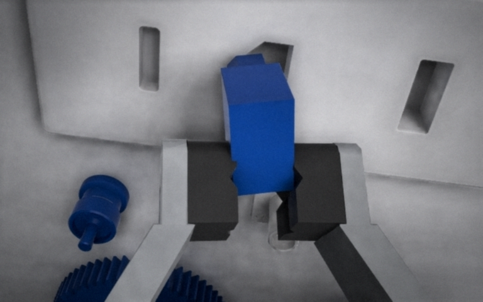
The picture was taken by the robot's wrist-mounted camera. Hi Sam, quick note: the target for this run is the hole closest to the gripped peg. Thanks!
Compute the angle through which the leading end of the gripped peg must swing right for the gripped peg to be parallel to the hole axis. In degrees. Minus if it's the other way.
10

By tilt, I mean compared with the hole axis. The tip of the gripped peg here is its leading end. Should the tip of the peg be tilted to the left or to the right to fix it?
The tip should be tilted to the right.

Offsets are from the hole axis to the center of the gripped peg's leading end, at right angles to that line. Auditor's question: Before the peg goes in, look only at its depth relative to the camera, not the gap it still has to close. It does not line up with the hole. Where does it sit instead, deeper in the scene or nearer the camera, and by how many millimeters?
Deeper in the scene, 1.6 mm

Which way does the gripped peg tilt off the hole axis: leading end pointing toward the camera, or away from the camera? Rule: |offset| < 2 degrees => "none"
away
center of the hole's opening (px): (265, 79)
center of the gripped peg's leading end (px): (245, 88)
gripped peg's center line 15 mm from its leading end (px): (254, 120)
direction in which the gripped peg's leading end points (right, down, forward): [-0.12, -0.54, 0.83]
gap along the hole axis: 0.0021 m
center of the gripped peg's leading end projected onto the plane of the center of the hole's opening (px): (246, 83)
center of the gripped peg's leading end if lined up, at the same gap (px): (264, 83)
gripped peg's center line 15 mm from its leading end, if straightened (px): (241, 125)
